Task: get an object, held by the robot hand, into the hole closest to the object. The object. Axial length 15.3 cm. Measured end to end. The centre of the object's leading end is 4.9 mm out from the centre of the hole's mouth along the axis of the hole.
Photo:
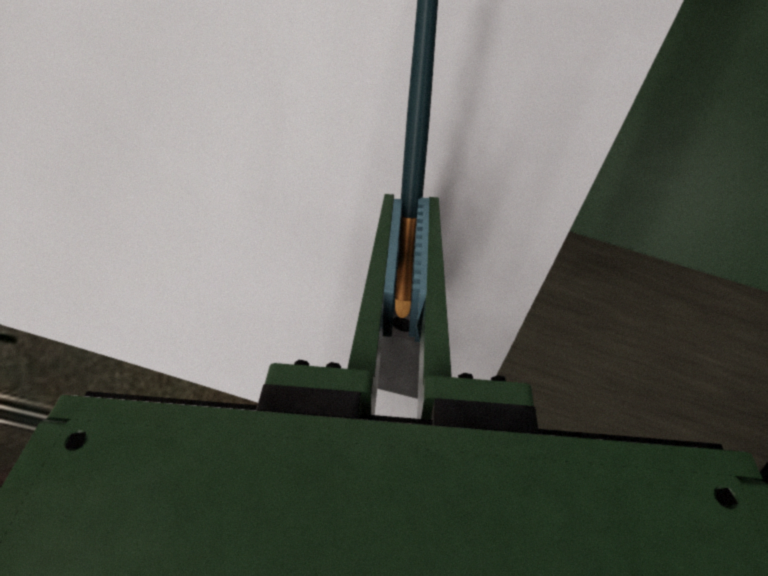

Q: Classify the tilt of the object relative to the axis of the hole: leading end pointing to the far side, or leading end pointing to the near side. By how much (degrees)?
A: Near side, 7°
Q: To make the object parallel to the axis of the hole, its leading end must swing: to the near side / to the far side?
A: Far side
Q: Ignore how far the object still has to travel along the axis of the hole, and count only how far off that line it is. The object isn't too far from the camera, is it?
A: No, it isn't.
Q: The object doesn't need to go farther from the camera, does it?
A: Yes, it does.
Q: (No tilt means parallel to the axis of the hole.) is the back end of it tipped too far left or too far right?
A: left
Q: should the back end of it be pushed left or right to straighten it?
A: right
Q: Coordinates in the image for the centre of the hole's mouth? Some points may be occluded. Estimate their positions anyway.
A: (402, 324)
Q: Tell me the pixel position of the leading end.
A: (401, 318)
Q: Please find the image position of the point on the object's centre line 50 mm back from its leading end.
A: (411, 197)
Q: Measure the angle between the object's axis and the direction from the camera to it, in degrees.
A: 61°
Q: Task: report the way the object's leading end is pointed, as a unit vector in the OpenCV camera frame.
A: [-0.06, 0.90, 0.44]
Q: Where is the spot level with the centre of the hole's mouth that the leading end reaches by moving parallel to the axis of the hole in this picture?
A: (398, 326)
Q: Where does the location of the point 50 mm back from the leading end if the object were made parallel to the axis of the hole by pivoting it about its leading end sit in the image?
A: (441, 210)
